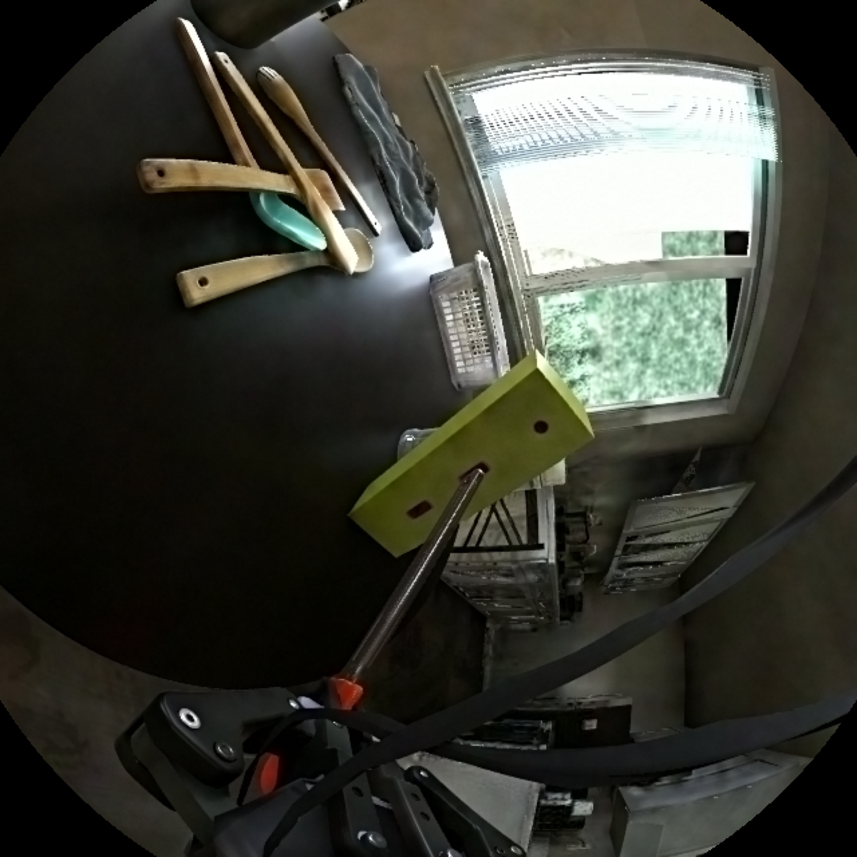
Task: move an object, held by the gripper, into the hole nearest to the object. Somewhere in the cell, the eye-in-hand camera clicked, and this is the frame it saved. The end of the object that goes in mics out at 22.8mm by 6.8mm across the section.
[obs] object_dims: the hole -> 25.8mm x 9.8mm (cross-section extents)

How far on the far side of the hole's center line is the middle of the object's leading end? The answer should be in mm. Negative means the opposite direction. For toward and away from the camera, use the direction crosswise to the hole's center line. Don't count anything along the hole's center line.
-7.1

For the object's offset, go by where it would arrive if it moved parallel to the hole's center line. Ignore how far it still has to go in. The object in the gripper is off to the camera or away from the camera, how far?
To the camera, 7.1 mm.

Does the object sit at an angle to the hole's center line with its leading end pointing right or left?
right

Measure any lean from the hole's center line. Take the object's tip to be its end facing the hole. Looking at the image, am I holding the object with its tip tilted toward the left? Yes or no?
No

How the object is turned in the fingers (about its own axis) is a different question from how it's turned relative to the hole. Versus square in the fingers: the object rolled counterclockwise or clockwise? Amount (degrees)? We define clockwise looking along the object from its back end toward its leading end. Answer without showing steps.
counterclockwise, 2 degrees

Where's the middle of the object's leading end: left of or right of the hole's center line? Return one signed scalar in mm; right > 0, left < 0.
1.0

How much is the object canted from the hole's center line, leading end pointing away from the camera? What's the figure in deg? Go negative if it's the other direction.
-6

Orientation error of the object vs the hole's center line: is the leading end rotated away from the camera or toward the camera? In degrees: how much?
toward, 6 degrees
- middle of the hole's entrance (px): (474, 473)
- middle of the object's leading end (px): (475, 473)
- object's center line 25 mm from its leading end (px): (463, 494)
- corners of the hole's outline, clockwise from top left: (458, 477), (482, 461), (490, 469), (466, 485)
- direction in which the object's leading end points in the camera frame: [0.43, -0.48, 0.76]
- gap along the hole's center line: 9.3 mm
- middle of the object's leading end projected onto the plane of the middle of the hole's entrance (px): (477, 467)
